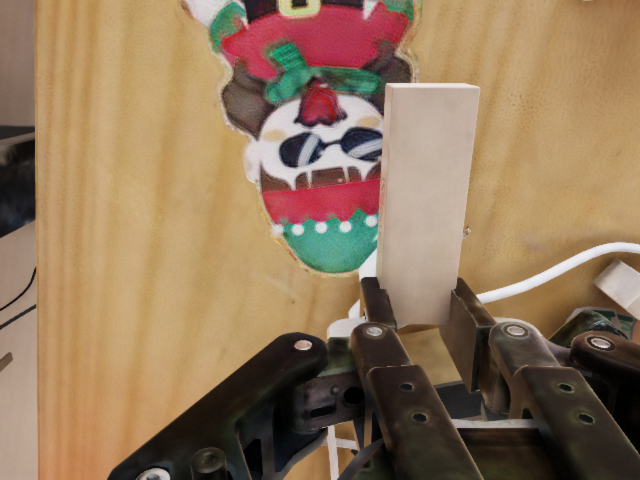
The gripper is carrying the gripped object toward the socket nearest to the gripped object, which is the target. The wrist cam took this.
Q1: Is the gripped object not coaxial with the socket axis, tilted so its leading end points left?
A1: Yes

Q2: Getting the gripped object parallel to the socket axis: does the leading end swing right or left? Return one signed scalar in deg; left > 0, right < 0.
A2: -13

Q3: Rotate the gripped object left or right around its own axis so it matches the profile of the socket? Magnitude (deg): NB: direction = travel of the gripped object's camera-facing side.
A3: 1° left

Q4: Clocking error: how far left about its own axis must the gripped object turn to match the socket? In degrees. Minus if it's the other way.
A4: 1

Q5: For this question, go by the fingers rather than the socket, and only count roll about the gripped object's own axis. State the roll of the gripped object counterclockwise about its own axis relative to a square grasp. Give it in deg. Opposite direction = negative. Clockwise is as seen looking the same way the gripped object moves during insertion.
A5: 0

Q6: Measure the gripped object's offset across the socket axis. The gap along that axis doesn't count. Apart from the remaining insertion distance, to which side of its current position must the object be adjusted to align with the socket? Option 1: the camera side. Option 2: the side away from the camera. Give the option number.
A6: 1

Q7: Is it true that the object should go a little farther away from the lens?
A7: No

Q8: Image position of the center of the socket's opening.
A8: (468, 399)

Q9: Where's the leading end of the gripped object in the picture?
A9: (411, 313)

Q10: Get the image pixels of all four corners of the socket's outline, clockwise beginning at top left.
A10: (426, 390), (498, 377), (516, 409), (436, 423)

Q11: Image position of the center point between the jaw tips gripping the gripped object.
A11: (409, 303)

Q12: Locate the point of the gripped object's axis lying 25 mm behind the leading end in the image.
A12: (417, 246)

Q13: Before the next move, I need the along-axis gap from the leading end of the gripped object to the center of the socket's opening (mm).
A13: 36.9

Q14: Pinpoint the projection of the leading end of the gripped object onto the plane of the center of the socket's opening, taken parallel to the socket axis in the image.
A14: (427, 400)
